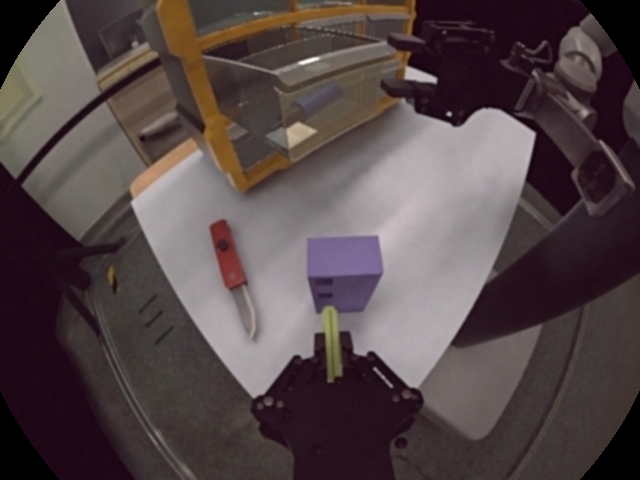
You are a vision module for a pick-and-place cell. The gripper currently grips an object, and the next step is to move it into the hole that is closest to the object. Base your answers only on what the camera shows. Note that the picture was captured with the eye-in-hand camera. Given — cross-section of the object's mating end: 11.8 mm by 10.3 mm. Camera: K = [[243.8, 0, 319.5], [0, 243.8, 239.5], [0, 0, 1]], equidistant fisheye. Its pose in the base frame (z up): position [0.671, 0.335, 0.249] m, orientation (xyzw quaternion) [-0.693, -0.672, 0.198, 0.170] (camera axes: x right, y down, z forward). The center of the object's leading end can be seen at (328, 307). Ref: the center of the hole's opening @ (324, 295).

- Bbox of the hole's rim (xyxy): [316, 292, 332, 298]
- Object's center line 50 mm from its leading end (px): (331, 372)
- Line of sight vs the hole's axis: 73°
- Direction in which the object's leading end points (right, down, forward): [-0.04, -0.88, 0.48]
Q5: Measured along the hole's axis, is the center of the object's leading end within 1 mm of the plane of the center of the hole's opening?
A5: No
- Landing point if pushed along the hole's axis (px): (328, 295)
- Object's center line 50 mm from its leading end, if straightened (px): (330, 372)
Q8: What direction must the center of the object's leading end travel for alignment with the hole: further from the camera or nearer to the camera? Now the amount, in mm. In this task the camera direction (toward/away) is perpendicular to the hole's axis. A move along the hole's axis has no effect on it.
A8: Can't tell exactly from this view: somewhere between 5 mm nearer and 7 mm further. I'd look again from closer, or from another side.
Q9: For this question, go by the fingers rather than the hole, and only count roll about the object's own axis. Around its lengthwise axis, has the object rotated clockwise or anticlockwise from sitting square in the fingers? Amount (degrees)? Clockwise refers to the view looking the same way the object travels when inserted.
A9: Unclear from this view: somewhere between 15° clockwise and 16° anticlockwise. A closer look or another angle would help.
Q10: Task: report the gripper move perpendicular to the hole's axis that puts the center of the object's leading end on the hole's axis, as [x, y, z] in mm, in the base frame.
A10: [0.0, -2.6, -0.8]
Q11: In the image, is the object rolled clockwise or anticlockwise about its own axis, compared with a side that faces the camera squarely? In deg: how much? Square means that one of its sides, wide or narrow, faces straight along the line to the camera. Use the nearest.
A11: Unclear from this view: probably between 23° clockwise and 8° anticlockwise. I'd look again from closer, or from another side.
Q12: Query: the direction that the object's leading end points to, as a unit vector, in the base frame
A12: [-1.00, -0.02, 0.02]
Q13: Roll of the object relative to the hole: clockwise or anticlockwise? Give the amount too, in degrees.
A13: Unclear from this view: probably between 24° clockwise and 6° anticlockwise. A closer look or another angle would help.
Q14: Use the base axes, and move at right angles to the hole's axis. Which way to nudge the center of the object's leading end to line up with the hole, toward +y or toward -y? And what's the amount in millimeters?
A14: -y, 3 mm
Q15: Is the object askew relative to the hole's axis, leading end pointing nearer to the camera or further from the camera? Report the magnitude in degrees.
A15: Nearer, 1°
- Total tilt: 2°
